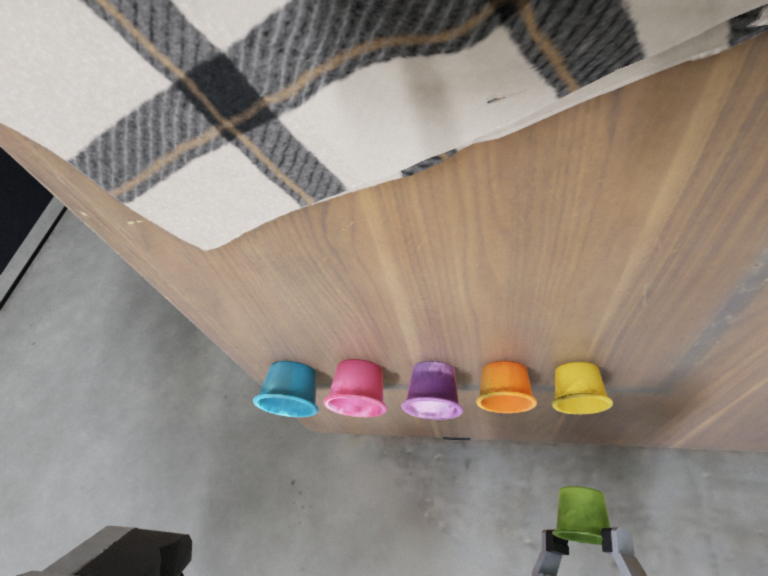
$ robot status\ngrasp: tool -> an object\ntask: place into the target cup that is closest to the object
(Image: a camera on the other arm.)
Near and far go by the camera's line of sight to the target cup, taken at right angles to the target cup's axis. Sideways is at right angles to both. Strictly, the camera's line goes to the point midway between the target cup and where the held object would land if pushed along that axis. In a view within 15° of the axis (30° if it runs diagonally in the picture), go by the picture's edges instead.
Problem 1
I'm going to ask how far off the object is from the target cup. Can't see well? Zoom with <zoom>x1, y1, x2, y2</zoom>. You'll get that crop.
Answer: <zoom>440, 330, 650, 540</zoom>
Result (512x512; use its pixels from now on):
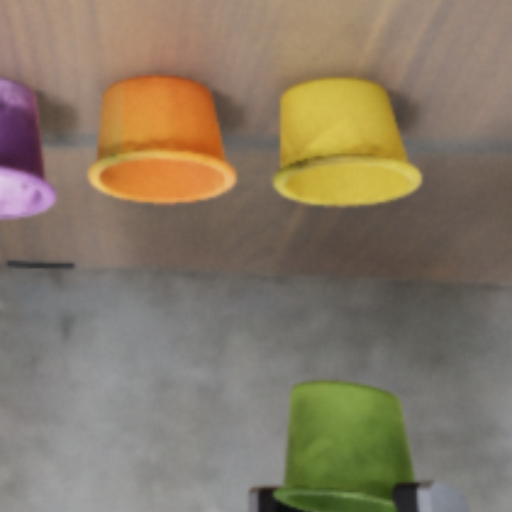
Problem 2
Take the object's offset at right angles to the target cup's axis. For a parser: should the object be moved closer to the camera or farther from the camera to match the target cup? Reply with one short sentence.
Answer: It should be moved farther from the camera.
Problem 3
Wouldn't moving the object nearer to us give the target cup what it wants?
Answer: No
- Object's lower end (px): [344, 393]
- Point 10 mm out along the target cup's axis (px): [349, 209]
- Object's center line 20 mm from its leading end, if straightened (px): [352, 454]
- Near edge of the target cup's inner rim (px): [343, 164]
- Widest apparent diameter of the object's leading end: 111 px
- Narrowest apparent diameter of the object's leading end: 25 px
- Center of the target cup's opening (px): [346, 184]
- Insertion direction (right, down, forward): [0.09, -0.83, 0.54]
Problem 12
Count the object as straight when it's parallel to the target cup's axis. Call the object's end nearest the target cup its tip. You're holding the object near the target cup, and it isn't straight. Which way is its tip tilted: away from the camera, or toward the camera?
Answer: away
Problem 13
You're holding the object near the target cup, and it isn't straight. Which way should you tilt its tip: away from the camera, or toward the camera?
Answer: toward
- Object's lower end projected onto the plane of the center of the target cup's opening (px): [315, 177]
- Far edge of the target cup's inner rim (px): [348, 203]
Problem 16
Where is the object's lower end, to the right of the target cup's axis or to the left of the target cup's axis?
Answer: Left
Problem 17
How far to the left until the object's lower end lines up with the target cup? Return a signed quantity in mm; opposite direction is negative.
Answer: -11.1
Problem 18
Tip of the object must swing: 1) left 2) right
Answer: 1
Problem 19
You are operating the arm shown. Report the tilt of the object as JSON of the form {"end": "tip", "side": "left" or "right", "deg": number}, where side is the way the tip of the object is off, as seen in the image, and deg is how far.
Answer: {"end": "tip", "side": "right", "deg": 4}
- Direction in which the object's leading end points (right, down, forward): [0.18, -0.81, 0.56]
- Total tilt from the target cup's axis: 5 degrees
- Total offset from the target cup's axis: 14.8 mm
